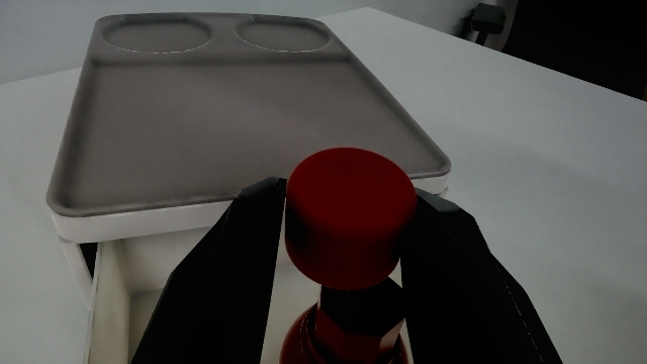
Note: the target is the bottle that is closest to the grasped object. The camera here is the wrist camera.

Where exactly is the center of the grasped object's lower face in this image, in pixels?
[342, 239]
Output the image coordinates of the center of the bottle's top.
[362, 296]
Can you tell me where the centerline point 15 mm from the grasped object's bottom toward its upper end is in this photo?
[350, 200]
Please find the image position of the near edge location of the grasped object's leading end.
[329, 288]
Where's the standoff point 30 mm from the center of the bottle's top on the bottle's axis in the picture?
[384, 218]
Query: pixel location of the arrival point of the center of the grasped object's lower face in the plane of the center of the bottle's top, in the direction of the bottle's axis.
[334, 280]
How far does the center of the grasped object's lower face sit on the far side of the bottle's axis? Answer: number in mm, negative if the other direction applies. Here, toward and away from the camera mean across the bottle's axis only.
2.9
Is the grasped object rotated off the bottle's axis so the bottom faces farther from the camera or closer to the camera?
farther
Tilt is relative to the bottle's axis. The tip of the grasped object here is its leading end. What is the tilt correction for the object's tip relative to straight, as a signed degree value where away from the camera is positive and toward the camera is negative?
-5.9°
